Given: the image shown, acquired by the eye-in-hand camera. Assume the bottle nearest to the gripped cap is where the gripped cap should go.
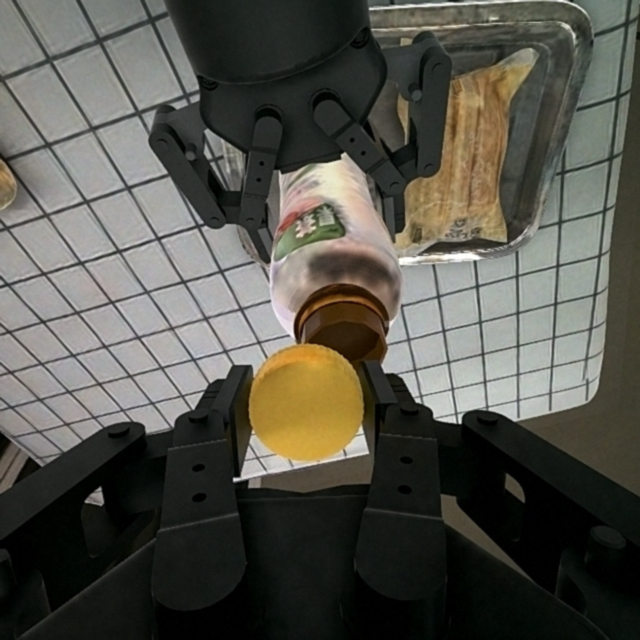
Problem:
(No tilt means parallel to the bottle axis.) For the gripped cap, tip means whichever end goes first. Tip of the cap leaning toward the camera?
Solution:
No
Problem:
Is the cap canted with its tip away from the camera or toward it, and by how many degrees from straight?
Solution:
Tip away from the camera, 22.1°
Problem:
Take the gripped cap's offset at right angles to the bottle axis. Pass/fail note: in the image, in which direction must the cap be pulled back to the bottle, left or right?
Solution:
Right
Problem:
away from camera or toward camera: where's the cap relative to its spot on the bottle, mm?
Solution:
away from camera, 1.4 mm
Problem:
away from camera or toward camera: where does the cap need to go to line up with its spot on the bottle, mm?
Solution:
toward camera, 1.4 mm
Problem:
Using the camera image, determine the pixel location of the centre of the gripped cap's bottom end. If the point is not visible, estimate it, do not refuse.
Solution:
(306, 395)
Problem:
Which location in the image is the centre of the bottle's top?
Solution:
(344, 352)
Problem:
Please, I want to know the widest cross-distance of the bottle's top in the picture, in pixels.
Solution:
86 px
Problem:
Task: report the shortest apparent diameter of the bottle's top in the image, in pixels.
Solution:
63 px
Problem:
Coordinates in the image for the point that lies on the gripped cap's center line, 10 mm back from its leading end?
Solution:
(306, 408)
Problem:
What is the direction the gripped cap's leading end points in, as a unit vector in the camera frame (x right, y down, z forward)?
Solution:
[-0.03, -0.27, 0.96]
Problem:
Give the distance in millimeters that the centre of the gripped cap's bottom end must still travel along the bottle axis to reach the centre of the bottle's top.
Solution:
19.7 mm
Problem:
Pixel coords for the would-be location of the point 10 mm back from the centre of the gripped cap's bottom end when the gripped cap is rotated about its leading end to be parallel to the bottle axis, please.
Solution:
(307, 417)
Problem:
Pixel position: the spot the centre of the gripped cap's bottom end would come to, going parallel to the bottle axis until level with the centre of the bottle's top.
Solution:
(305, 357)
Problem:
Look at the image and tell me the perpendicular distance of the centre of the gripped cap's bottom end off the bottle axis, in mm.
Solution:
15.8 mm
